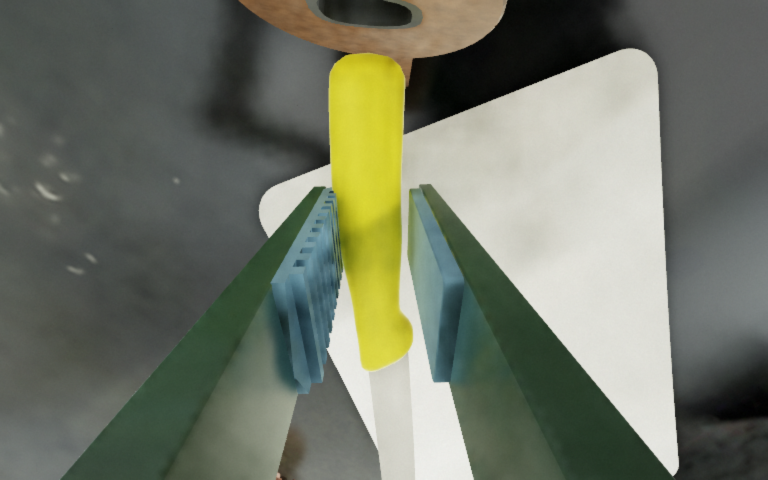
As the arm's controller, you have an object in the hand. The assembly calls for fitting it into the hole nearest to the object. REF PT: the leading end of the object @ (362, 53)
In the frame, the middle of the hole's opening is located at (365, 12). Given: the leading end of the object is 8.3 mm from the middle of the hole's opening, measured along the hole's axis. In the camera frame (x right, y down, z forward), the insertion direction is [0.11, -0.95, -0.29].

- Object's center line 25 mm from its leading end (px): (368, 157)
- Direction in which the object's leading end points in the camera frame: [-0.05, -0.96, -0.27]
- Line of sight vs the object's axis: 71.7°
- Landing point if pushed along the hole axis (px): (365, 13)
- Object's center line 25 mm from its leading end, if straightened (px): (355, 157)
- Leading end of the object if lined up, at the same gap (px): (362, 52)
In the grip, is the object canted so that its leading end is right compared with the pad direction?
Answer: No
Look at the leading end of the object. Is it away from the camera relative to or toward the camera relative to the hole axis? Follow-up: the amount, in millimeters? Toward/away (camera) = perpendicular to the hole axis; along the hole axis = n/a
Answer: 0.4 mm away
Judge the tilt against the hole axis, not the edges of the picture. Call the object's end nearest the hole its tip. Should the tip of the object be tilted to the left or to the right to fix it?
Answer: The tip should be tilted to the right.
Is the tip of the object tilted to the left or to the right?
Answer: The tip is tilted to the left.
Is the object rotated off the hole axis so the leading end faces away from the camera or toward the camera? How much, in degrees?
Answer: 2.3° away
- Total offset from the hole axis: 0.5 mm
